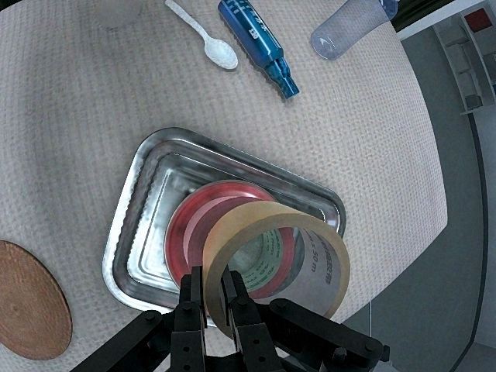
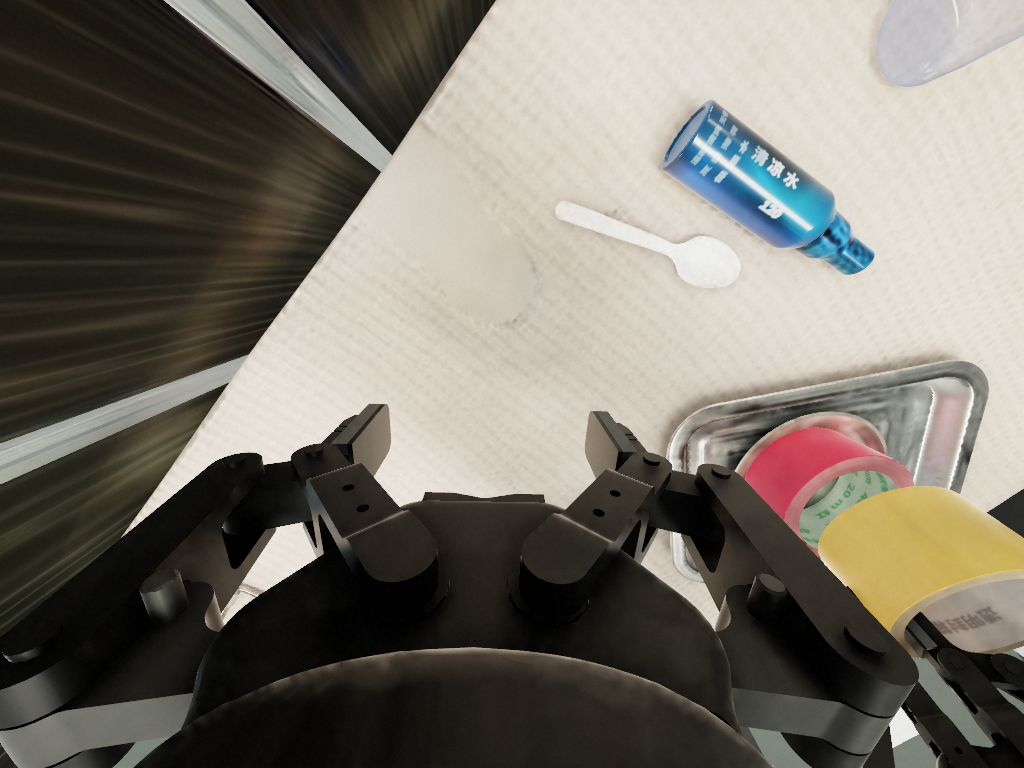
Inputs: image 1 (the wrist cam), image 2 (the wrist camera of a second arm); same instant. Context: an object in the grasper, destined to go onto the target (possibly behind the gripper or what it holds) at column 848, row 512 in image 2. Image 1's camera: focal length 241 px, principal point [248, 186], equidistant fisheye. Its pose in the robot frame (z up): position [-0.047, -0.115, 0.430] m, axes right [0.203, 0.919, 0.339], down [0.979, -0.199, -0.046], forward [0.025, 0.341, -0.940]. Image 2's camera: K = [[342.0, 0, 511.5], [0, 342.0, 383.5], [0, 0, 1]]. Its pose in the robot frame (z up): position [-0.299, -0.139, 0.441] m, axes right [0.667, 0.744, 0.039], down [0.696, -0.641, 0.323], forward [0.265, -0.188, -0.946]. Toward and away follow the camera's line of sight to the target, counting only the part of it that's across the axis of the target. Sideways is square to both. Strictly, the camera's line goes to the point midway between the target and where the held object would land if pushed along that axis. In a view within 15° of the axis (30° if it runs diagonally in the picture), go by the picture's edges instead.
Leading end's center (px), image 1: [260, 257]
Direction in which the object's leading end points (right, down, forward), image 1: [-0.19, -0.06, 0.98]
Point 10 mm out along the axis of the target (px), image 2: [861, 522]
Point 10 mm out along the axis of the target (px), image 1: [249, 256]
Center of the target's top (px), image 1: [245, 253]

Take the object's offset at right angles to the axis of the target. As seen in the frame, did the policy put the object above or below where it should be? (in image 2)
Above

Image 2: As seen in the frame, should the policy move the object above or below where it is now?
Below

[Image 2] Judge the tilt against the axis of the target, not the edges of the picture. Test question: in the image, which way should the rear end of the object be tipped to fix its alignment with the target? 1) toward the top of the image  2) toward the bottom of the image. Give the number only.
1

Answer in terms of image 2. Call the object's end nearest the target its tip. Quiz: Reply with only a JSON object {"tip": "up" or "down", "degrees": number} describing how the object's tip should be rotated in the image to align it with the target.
{"tip": "down", "degrees": 10}
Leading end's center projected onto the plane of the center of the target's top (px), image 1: [249, 251]
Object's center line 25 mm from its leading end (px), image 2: [926, 567]
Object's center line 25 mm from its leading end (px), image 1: [269, 269]
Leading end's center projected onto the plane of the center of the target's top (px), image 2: [853, 508]
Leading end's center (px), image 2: [889, 533]
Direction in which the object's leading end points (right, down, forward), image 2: [0.04, -0.47, 0.88]

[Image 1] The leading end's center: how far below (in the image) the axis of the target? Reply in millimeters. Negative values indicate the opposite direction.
-1.9

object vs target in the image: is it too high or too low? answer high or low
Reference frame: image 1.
high

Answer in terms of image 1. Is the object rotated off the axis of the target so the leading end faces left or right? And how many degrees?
9° right
